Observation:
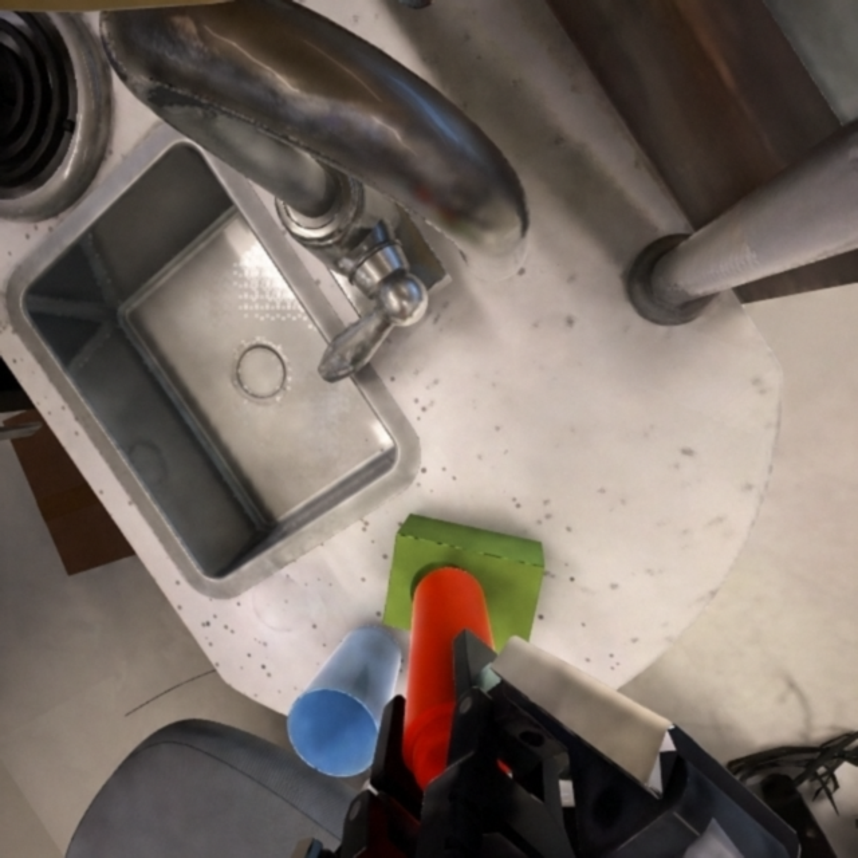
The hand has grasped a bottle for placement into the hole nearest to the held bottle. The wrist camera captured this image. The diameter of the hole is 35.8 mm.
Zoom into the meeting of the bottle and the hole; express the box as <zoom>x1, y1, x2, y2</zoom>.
<zoom>400, 520, 540, 660</zoom>
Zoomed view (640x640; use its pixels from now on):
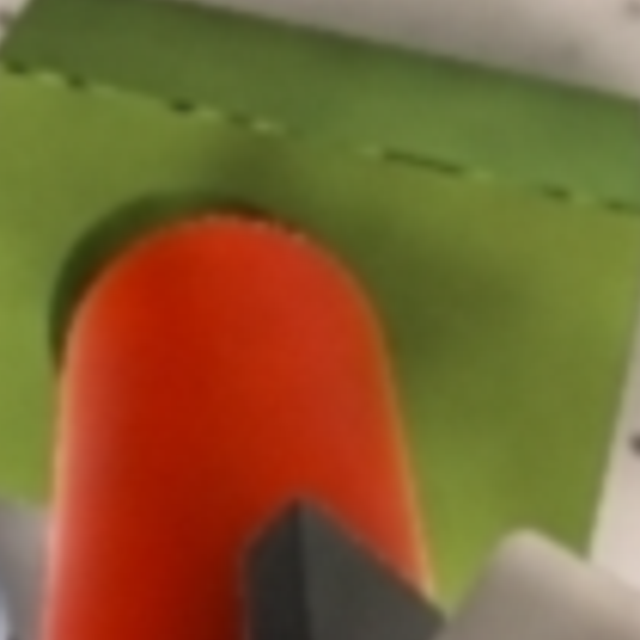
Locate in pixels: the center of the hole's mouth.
(197, 339)
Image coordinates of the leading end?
(224, 366)
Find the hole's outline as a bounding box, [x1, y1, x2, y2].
[49, 190, 350, 485]
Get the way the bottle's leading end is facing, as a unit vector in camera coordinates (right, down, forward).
[0.00, -0.13, 0.99]
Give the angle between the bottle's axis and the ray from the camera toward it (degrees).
27 degrees
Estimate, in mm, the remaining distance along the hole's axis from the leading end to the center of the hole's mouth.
16.6 mm
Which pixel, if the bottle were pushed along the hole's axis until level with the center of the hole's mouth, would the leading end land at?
(244, 294)
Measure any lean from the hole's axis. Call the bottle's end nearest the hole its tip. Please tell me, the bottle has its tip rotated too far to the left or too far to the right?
Too far to the left.
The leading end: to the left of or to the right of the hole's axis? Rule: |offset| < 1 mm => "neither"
Right
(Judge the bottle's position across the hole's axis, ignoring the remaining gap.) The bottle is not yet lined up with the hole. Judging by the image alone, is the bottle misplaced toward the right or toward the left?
Toward the right
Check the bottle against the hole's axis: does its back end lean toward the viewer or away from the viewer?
Toward
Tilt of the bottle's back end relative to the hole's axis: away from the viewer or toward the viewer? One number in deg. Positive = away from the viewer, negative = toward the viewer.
-4
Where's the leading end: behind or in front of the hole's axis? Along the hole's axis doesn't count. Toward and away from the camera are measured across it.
In front
